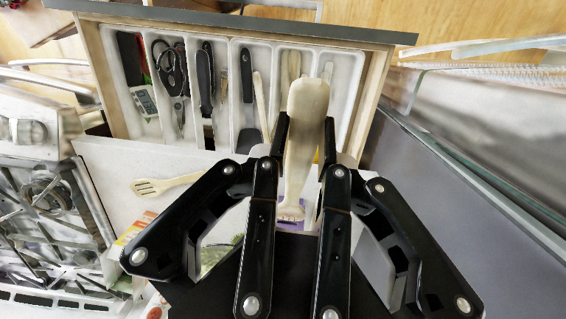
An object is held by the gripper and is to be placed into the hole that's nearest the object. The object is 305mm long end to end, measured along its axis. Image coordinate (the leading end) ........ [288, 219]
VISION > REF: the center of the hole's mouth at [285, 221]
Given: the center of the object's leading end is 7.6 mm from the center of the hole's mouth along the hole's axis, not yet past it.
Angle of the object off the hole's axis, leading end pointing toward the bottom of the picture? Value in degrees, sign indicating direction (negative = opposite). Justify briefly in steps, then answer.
Leading end at [288, 219]
50 mm back along its center line: [290, 212]
If it were straight, that would be at [290, 212]
The difference has a component of 0.3 px toward the bottom of the picture
At about 0.62 px/mm, that's 0.3 / 0.62 = 0.5 mm
Its tail end leans asin(0.5 / 50) = 1° that way, so its leading end points toward the top of the picture
=> -1
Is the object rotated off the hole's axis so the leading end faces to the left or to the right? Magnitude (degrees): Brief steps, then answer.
Leading end at [288, 219]
50 mm back along its center line: [290, 212]
If it were straight, that would be at [290, 212]
The difference has a component of 0.3 px to the left
At about 0.62 px/mm, that's 0.3 / 0.62 = 0.5 mm
Its tail end leans asin(0.5 / 50) = 1° that way, so its leading end points to the right
=> right, 1 deg
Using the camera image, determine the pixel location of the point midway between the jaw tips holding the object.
[305, 123]
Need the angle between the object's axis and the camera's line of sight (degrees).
13 deg
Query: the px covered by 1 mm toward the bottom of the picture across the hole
0.6
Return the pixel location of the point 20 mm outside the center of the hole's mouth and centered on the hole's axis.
[285, 219]
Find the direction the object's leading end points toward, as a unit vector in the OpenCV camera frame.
[-0.02, 0.49, 0.87]
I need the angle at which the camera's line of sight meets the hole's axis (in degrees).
13 deg
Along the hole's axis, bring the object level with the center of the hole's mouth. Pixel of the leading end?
[288, 220]
